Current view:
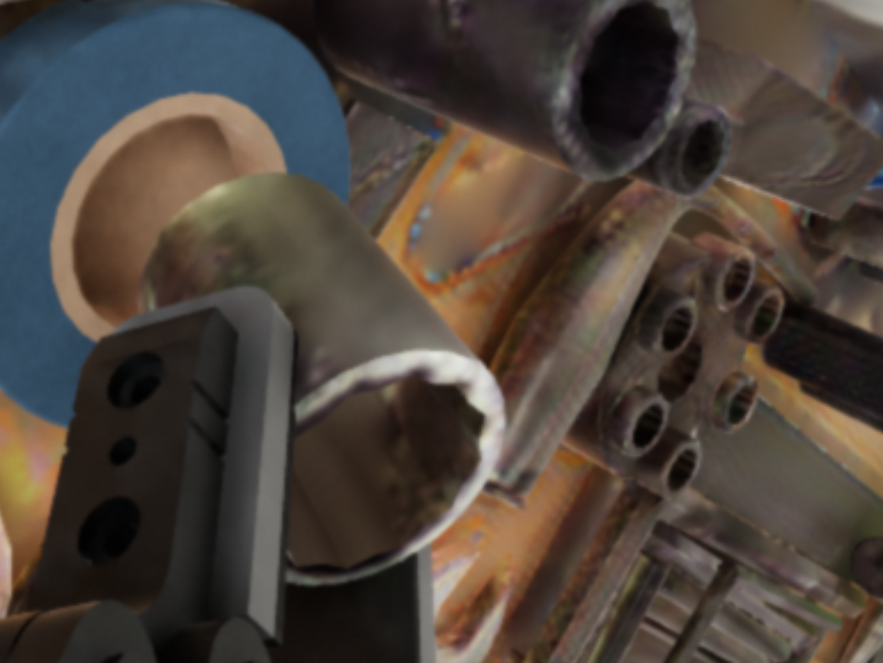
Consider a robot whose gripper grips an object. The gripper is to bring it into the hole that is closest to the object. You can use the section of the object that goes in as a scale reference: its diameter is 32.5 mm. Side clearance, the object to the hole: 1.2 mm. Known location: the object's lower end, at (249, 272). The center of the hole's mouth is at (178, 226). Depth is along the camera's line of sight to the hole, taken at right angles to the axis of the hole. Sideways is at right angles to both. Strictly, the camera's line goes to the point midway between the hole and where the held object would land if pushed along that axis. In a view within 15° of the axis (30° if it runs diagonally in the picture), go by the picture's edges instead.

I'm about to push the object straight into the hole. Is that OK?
No. Tilt the object's rear end 16.5 deg up in the image and 3.7 deg farther from the camera, pivoting on its leading end. Then slide it straight in.
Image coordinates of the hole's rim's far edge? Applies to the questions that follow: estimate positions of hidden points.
(250, 272)
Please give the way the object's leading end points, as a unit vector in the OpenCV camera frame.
[-0.42, -0.47, 0.78]
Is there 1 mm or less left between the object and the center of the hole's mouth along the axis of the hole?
No
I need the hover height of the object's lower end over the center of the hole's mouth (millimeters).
19 mm
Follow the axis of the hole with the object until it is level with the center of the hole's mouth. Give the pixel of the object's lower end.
(175, 225)
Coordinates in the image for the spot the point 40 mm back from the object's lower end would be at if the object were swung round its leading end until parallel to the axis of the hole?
(450, 400)
